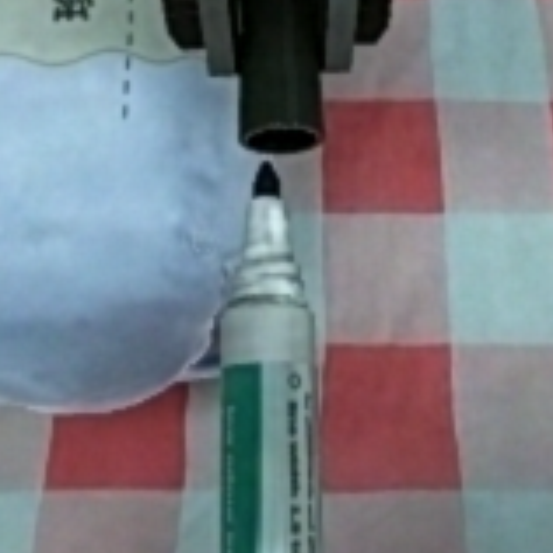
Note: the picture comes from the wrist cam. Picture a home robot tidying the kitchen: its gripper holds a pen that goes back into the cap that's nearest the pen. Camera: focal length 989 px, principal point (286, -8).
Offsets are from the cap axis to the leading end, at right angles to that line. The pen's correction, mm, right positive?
3 mm
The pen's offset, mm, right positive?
-3 mm
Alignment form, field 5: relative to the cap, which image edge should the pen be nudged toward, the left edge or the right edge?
Right edge
